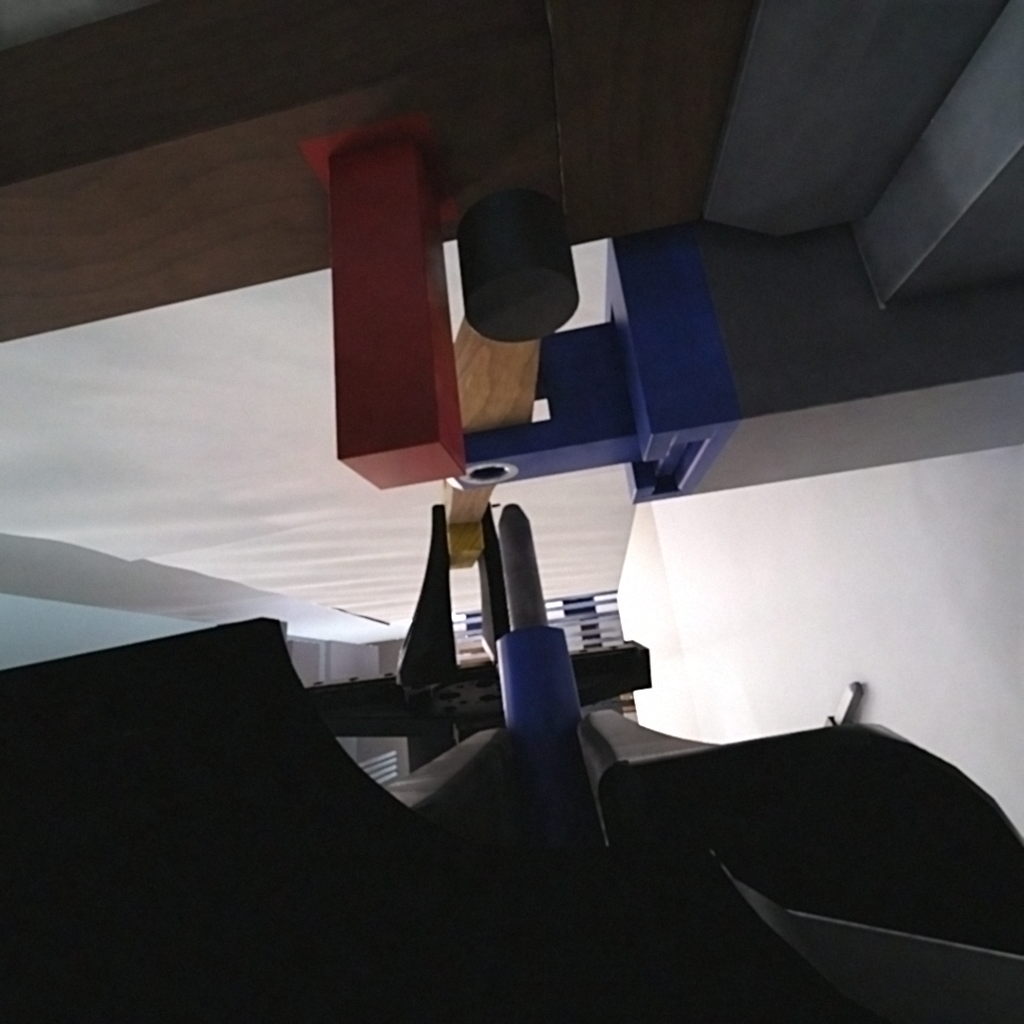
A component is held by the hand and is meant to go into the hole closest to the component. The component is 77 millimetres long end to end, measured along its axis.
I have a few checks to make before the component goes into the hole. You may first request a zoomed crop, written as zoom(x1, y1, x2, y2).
zoom(430, 430, 620, 620)
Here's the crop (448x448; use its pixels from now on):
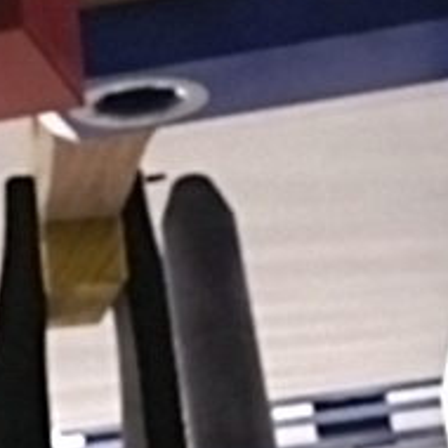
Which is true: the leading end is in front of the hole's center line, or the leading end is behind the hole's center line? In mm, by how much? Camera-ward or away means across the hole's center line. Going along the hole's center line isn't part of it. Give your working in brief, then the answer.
Leading end at (191, 183), hole at (138, 103)
Gap along the axis ≈ 9.9 mm
Pushed straight in, it lands at (179, 95)
Its miss has a component of 2.6 px toward the viewer
Scale that way ≈ 3.08 px/mm
Offset = 2.6 / 3.08 = 0.8 mm
Answer: 0.8 mm in front
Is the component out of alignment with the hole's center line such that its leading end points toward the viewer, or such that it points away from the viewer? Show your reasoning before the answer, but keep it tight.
If it were straight, the component would be seen about 75° from end-on
It's seen about 54° from end-on
Its rear end leans 75 - 54 = 21° toward the viewer, so its leading end points away from the viewer
Answer: away
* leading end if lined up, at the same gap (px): (149, 191)
